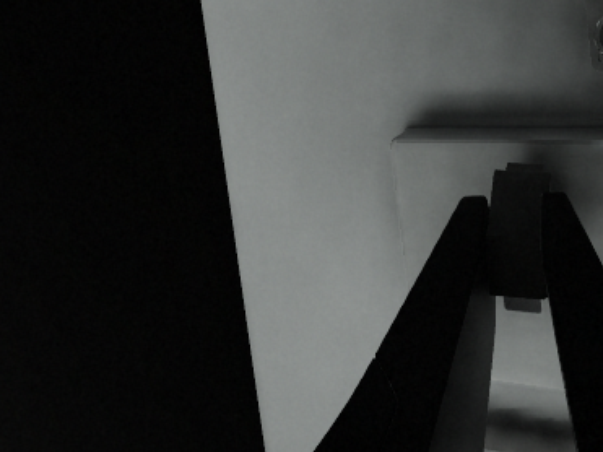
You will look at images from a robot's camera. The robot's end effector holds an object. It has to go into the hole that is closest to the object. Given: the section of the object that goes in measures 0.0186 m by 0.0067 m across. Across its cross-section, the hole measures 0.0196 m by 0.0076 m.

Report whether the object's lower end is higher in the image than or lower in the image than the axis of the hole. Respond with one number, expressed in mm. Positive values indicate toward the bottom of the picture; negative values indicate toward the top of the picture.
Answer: -12

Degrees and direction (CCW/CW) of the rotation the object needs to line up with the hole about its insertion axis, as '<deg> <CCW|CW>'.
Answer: 6.5 CCW

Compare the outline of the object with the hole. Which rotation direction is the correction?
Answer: Counterclockwise

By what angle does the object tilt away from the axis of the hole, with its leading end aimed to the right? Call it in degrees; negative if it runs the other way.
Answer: -14.1

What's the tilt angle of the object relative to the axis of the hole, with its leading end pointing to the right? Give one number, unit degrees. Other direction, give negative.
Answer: -14.1

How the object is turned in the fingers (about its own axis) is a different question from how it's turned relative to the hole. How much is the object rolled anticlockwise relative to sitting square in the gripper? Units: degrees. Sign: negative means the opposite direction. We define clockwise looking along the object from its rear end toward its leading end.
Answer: -6.4

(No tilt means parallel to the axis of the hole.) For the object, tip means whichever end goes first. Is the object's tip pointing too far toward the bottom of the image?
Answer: Yes

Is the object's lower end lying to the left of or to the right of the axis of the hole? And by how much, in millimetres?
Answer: 2 mm right

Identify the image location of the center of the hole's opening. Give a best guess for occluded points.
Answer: x=517, y=263

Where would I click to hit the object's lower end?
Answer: x=525, y=211

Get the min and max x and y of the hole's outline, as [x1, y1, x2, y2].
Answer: [493, 213, 541, 313]

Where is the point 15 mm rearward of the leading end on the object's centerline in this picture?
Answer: x=520, y=242

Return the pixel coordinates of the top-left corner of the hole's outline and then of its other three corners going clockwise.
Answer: x=493, y=213, x=531, y=215, x=541, y=313, x=504, y=309

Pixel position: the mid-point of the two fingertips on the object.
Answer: x=511, y=212

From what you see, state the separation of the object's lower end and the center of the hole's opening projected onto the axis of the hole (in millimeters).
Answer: 3

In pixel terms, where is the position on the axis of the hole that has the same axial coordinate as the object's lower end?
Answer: x=512, y=269

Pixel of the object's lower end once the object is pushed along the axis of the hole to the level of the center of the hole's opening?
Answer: x=529, y=206
